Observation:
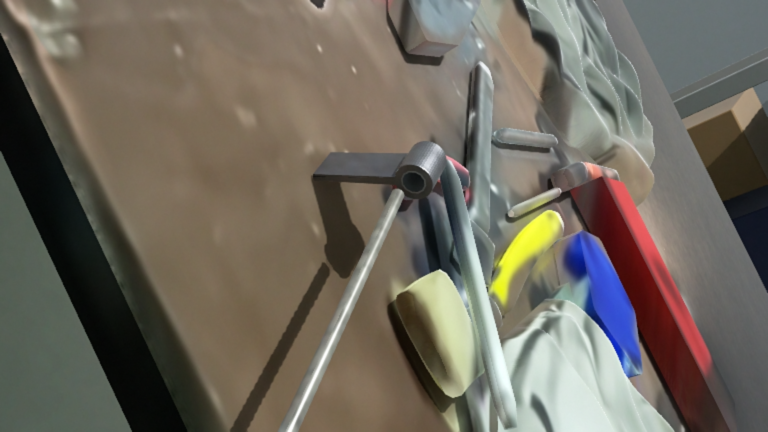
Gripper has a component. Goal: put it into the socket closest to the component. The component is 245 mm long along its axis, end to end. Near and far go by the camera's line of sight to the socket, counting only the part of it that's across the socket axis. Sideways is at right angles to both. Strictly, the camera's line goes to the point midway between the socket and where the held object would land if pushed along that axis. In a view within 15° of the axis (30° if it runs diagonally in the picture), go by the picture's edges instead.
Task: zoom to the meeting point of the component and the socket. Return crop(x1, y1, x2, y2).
crop(340, 150, 440, 250)
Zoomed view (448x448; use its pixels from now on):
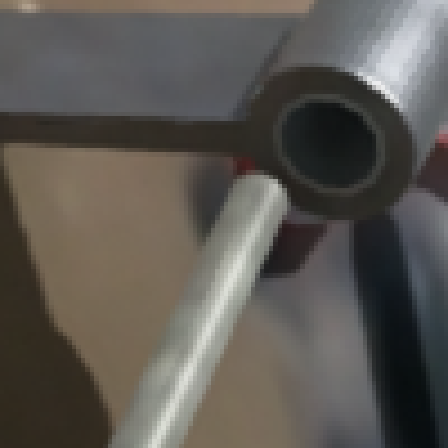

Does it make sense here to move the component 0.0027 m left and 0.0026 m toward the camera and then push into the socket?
No. That move goes the wrong way. Tilt the component's back end 4 degrees left, pivoting on its leading end. Move the component 0.0027 m right and 0.0026 m toward the camera. Then slide it straight in.
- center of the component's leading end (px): (259, 198)
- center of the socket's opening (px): (329, 144)
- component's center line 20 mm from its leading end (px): (197, 333)
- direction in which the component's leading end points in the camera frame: [0.27, -0.57, 0.78]
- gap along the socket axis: 0.0085 m
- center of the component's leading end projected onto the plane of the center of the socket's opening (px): (290, 148)
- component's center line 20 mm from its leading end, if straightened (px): (181, 324)
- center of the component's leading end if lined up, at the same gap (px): (299, 194)
